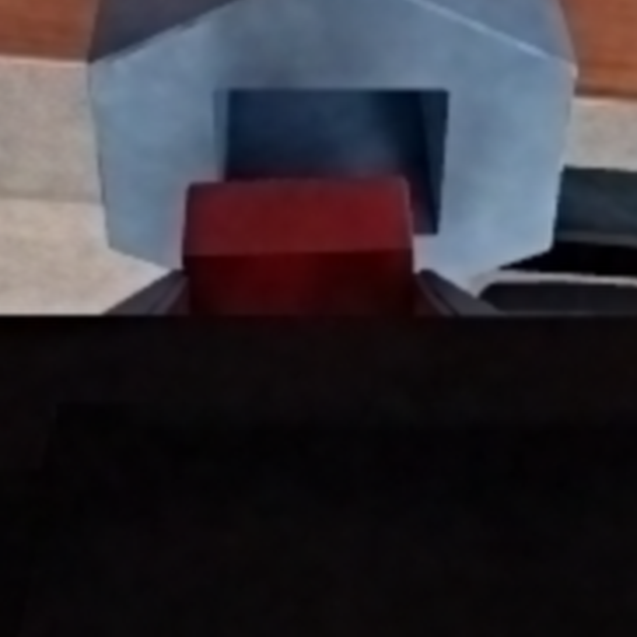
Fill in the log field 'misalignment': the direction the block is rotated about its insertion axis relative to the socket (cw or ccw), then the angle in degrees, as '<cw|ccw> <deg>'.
ccw 3
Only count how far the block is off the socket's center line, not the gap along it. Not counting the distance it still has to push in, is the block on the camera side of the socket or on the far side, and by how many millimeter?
On the far side, 8 mm.
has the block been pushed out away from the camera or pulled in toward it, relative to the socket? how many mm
pushed out away from the camera, 8 mm
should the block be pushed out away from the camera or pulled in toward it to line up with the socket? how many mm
pulled in toward the camera, 8 mm
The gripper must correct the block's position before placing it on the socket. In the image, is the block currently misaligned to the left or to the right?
To the left
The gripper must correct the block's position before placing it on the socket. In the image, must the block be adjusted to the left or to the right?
To the right
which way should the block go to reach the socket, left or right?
right
